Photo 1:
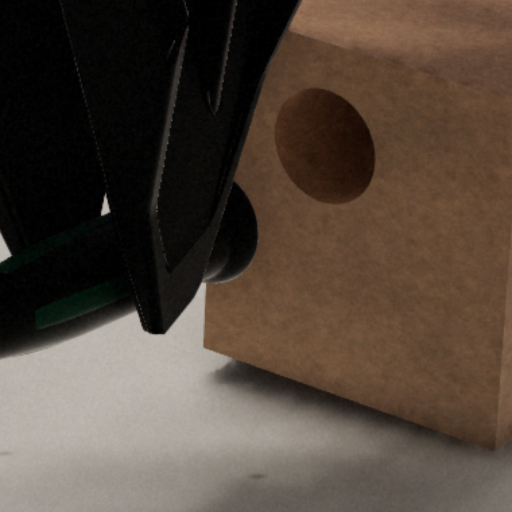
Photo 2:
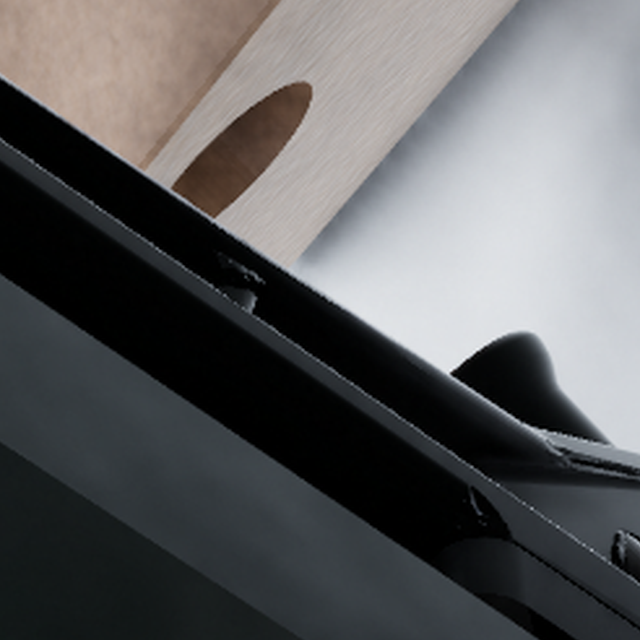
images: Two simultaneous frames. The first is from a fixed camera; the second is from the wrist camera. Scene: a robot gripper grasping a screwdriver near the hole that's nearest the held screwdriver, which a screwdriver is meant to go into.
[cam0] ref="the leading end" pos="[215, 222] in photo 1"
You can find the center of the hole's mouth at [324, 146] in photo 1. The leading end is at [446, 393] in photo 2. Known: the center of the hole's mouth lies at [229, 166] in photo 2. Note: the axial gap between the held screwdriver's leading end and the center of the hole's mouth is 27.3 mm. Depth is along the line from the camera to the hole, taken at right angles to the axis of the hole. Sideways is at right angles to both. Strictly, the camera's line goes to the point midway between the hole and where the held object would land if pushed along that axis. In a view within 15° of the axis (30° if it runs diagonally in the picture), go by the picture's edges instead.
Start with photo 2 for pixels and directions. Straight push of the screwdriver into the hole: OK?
No. Swing the screwdriver's rear end 4.5° further from the camera, pivoting on its leading end. Shift the screwdriver 5.6 mm nearer to the camera. Then push it straight in.
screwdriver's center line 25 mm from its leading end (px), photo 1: [124, 261]
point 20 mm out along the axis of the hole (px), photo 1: [254, 183]
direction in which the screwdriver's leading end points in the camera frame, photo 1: [0.53, -0.23, 0.81]
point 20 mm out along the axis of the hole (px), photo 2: [387, 326]
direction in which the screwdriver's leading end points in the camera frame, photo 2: [-0.68, -0.72, 0.13]
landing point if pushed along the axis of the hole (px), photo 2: [237, 181]
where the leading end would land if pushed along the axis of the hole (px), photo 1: [311, 170]
